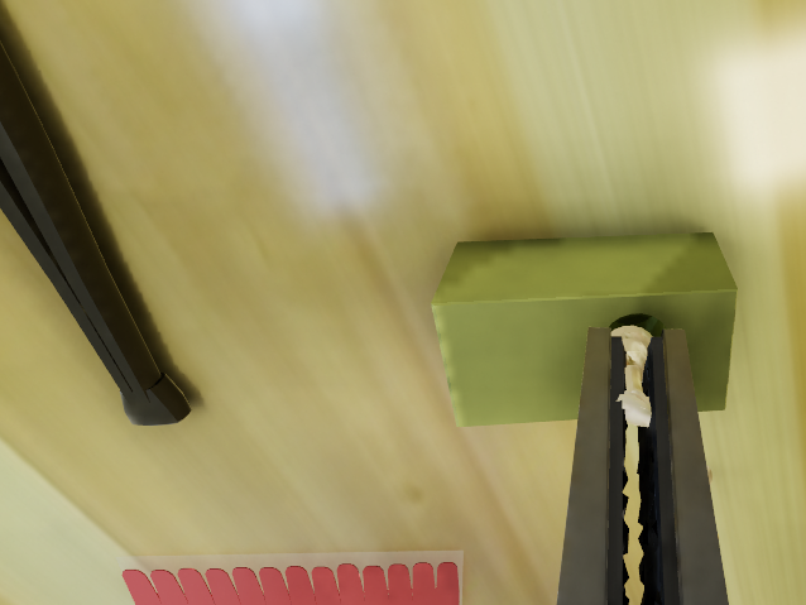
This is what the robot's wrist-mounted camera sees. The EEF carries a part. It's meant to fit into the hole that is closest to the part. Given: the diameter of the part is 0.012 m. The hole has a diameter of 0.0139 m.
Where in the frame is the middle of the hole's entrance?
x=636, y=340

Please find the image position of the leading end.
x=629, y=353

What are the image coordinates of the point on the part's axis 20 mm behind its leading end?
x=635, y=402

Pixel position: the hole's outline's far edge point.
x=638, y=365

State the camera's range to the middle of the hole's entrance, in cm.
11.8 cm

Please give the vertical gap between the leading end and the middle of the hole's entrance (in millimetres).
4.1 mm

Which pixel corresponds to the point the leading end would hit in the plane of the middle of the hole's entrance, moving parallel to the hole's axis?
x=627, y=340

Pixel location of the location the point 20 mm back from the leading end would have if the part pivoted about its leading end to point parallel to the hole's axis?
x=637, y=430

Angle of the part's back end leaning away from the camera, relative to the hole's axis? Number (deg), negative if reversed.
-16

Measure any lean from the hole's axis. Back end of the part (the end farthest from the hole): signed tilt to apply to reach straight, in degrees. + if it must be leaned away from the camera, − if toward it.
16°

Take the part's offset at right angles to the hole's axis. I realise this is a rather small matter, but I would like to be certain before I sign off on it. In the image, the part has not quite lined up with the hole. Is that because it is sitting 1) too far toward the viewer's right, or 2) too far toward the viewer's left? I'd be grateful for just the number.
2

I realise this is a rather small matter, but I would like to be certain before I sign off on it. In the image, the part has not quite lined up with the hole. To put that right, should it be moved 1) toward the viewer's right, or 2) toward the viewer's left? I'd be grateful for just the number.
1
